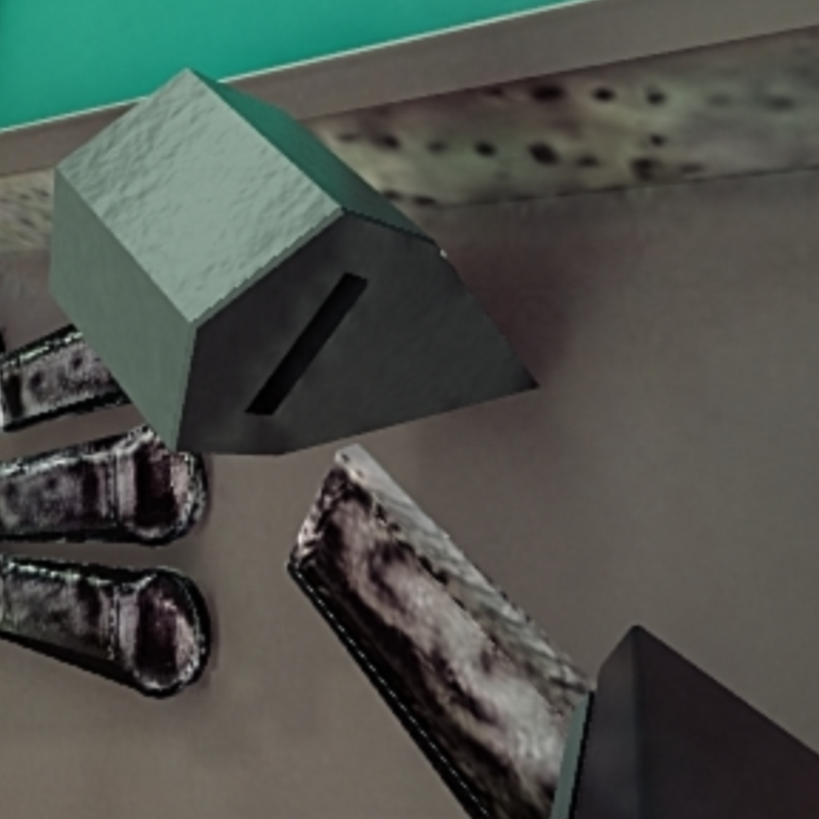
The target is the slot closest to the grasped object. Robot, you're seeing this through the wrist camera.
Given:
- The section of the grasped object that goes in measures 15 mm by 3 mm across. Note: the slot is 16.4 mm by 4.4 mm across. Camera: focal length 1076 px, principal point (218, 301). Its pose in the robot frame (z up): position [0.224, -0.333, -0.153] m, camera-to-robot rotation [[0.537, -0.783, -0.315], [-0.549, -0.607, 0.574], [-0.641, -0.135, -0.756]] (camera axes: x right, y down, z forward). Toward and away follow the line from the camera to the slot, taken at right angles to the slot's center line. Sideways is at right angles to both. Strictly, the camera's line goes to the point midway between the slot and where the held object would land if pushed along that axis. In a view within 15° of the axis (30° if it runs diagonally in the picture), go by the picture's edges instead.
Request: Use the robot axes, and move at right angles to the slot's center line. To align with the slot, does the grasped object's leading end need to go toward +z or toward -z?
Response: -z

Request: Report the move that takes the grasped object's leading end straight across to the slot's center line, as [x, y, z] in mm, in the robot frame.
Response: [7.6, 0.0, -3.9]
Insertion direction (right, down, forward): [-0.55, -0.61, 0.57]
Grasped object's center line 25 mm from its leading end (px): (534, 758)

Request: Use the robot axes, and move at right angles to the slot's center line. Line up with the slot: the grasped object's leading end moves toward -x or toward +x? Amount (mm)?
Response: +x, 7.6 mm
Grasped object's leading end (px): (319, 507)
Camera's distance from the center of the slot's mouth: 9.9 cm

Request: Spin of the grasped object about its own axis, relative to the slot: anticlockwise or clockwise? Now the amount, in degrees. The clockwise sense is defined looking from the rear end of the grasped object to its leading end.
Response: Anticlockwise, 22°

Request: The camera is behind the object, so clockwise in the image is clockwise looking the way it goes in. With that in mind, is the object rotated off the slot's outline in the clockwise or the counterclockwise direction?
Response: It's rotated off in the counterclockwise direction.
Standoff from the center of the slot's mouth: 12.7 mm
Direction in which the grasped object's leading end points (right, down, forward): [-0.56, -0.60, 0.57]
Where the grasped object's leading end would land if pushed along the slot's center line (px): (235, 407)

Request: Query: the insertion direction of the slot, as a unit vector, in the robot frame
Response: [0.00, 1.00, 0.00]

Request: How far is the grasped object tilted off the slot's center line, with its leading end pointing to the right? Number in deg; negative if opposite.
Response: -1

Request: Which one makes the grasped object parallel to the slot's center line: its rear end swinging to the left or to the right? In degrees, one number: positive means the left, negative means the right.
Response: +1
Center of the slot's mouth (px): (307, 347)
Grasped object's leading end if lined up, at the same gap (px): (396, 442)
